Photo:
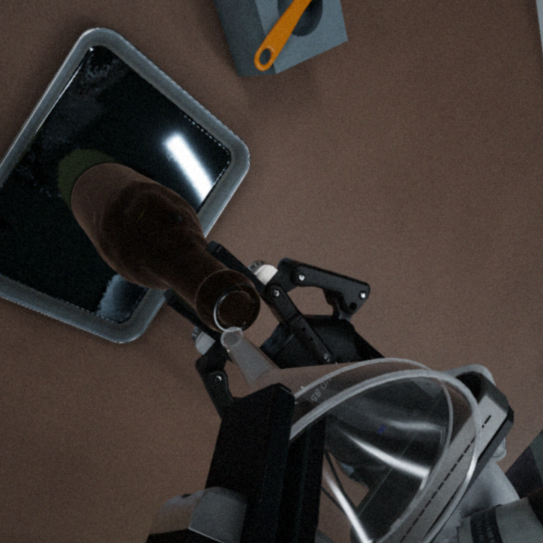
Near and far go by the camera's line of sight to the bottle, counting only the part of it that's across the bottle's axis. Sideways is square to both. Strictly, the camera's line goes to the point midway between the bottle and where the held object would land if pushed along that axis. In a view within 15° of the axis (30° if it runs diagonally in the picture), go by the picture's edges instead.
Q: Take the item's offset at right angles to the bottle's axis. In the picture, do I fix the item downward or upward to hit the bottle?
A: Fix it upward in the picture.

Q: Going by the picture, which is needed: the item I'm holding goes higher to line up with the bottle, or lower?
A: higher

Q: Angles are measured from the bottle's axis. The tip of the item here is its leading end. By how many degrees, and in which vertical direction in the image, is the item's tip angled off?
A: 4° up
